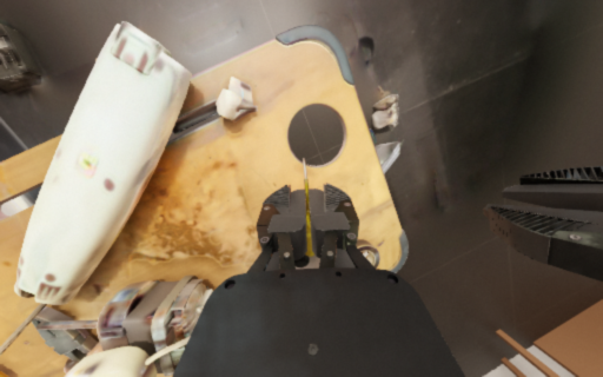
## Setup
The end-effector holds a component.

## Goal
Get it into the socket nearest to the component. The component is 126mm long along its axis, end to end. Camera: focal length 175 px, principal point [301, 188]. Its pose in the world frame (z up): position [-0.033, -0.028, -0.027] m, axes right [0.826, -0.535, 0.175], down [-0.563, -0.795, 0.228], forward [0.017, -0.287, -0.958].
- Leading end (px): [310, 251]
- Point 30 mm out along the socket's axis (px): [298, 243]
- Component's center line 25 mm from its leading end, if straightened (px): [309, 238]
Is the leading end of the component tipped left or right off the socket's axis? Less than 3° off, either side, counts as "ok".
ok
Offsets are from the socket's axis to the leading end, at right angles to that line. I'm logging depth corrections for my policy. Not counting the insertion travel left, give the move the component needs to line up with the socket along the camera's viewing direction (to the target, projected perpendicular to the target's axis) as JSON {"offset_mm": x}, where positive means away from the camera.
{"offset_mm": -9.0}
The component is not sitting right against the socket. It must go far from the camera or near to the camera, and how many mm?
Near to the camera, by 9.0 mm.
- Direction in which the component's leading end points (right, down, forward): [0.07, 0.91, 0.41]
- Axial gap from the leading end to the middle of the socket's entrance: 2.2 mm
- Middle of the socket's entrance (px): [300, 259]
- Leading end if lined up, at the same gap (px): [300, 258]
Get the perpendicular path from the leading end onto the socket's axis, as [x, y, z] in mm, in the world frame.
[-14.3, 4.4, 6.7]
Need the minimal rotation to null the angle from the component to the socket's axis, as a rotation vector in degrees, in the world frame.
[6, -4, 2]
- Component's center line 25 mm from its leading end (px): [309, 236]
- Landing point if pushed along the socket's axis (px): [310, 252]
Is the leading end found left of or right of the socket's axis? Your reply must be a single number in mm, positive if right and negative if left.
13.6
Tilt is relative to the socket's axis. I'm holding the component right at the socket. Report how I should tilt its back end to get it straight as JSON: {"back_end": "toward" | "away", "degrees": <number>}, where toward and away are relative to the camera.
{"back_end": "toward", "degrees": 7}
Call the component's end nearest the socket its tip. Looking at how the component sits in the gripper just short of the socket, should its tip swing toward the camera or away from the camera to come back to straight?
Its tip should swing 7° away from the camera.
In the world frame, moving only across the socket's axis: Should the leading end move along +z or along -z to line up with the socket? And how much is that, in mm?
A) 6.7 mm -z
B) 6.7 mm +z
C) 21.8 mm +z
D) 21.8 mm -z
B
